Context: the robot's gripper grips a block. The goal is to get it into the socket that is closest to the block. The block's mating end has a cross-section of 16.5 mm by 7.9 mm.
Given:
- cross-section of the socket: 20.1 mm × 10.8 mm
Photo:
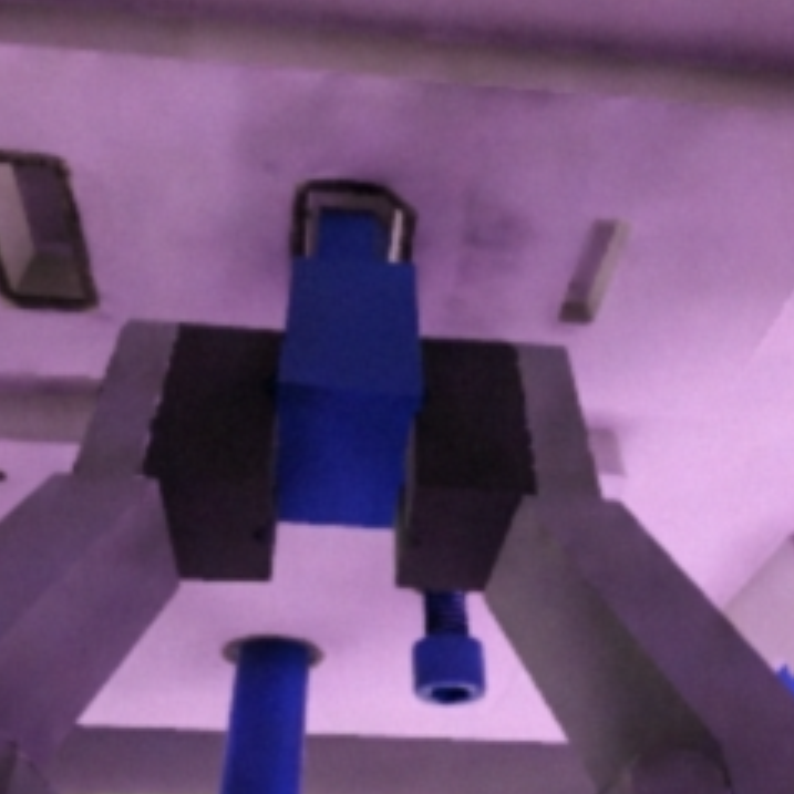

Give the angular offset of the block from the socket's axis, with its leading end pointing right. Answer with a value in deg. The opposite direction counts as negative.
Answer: 0

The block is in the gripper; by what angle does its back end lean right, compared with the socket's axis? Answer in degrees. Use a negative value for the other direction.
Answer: 0

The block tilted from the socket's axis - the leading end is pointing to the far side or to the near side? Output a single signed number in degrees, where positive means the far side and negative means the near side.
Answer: 0

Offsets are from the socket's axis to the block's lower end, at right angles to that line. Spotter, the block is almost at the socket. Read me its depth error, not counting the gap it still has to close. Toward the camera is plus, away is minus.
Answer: +1.8 mm

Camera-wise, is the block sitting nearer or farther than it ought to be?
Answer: nearer
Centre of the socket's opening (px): [350, 261]
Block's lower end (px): [349, 264]
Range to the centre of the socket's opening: 9.1 cm
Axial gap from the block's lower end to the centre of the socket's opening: 2.4 mm
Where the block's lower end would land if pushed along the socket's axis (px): [350, 250]
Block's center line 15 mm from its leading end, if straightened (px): [344, 366]
